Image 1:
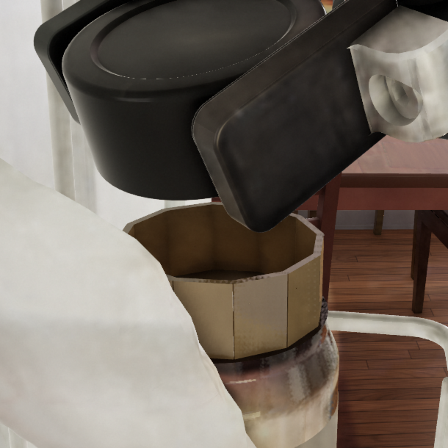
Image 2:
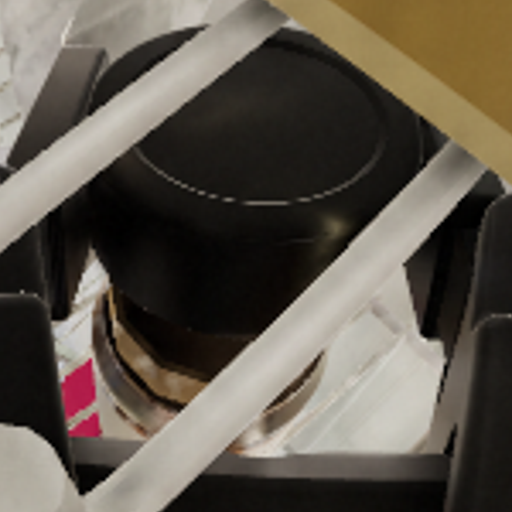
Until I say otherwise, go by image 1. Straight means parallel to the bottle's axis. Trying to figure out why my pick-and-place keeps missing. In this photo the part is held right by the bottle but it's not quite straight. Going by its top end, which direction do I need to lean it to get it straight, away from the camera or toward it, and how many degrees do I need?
Away from the camera, 13°

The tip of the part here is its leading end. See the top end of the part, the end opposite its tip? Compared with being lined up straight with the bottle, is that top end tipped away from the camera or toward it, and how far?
Toward the camera, 13 degrees.

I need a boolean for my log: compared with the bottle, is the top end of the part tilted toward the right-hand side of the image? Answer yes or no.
no
